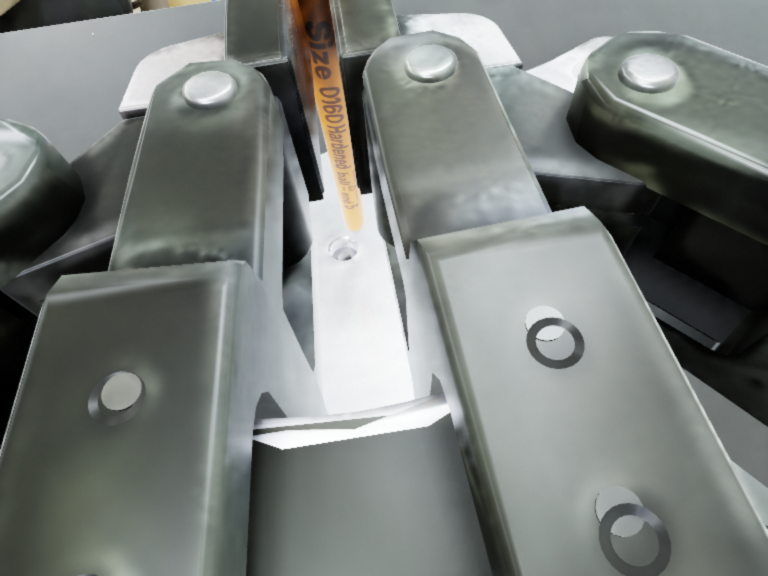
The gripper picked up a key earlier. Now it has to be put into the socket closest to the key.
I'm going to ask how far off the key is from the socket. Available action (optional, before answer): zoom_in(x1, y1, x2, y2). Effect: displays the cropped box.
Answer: zoom_in(300, 160, 450, 310)
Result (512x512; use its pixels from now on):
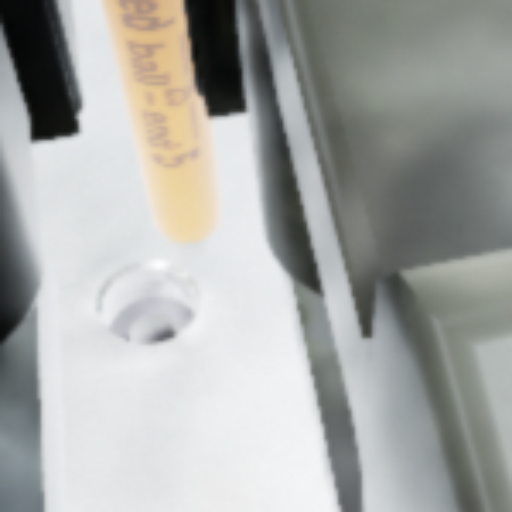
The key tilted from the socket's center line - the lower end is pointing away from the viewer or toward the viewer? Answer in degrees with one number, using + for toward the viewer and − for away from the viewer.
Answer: -21
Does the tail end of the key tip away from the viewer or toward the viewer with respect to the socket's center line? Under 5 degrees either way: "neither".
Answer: toward
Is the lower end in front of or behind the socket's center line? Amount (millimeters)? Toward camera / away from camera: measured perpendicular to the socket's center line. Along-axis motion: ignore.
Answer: in front, 4 mm
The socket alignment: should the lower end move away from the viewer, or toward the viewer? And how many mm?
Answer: away, 4 mm
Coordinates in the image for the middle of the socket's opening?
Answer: (148, 302)
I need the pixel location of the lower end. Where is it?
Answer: (192, 243)
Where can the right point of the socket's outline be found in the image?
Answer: (196, 294)
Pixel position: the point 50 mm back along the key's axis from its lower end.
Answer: (158, 58)
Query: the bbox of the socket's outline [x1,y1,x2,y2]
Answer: [100, 264, 195, 341]
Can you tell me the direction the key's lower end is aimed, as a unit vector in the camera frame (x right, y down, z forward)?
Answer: [0.00, 0.21, 0.98]
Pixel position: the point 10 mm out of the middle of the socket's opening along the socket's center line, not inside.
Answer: (138, 250)
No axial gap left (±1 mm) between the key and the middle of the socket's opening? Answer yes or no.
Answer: no
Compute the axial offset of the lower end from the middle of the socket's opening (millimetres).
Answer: 15 mm
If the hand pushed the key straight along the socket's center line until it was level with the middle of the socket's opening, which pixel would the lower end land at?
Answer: (203, 319)
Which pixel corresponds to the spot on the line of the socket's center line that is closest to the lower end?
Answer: (133, 225)
